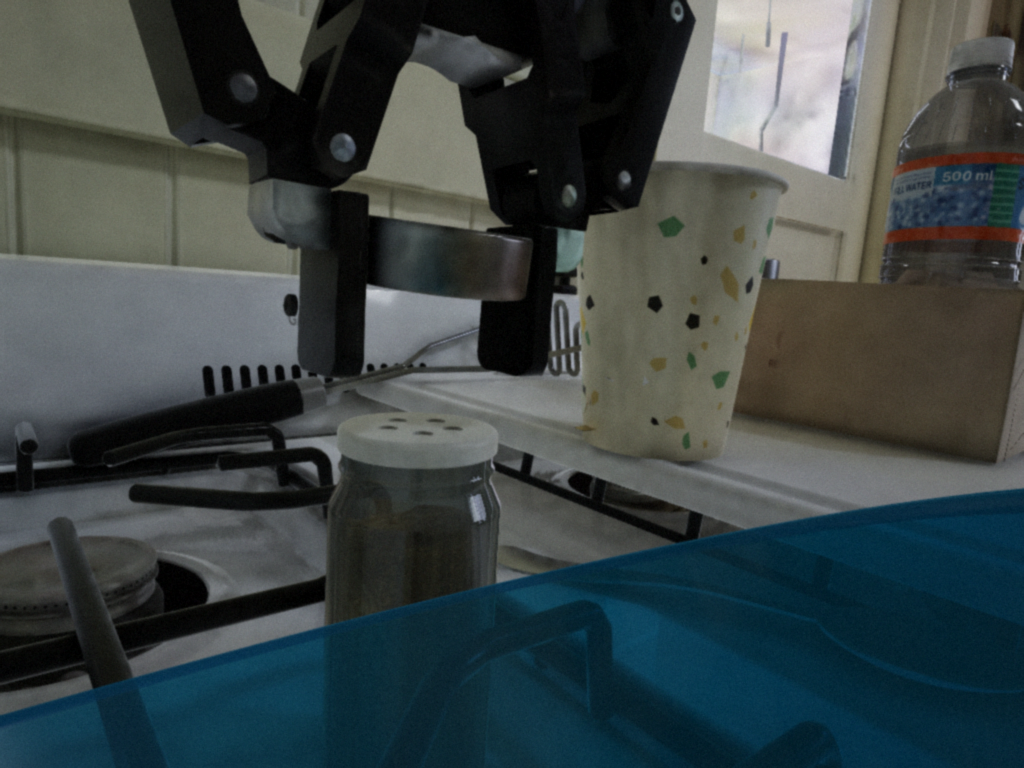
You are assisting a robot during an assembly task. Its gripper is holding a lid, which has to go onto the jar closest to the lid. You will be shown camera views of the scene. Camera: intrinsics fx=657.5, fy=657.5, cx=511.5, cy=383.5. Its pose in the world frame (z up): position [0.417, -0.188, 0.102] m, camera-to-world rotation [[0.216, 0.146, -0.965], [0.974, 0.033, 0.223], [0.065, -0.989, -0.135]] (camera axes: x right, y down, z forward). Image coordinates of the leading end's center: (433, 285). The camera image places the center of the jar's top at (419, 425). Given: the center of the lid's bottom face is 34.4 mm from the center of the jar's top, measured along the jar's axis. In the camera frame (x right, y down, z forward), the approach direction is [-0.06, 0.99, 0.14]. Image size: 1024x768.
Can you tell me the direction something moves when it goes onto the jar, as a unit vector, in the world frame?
[0.00, 0.00, -1.00]

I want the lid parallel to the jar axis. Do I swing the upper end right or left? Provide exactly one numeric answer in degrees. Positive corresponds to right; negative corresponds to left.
-4

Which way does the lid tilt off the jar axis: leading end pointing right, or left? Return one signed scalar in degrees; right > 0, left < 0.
-4

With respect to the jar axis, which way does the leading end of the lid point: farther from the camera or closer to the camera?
farther

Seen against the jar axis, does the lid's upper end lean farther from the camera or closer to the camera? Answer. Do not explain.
closer

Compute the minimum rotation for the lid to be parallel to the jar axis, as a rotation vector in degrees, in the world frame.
[3, -6, 0]

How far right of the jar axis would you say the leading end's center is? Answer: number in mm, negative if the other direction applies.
2

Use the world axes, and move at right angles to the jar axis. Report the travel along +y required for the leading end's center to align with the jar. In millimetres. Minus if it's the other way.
-1

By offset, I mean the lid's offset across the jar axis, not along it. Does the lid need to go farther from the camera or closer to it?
Farther from the camera, by 4 mm.

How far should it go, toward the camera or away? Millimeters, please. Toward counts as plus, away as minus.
-4 mm

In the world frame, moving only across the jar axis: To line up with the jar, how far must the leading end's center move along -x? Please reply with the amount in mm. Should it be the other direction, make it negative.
4
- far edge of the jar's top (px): (420, 411)
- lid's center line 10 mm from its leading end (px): (438, 242)
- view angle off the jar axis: 78°
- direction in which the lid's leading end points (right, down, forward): [-0.14, 0.97, 0.22]
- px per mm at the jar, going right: 4.1
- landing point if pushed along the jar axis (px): (426, 429)
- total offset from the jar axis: 4 mm
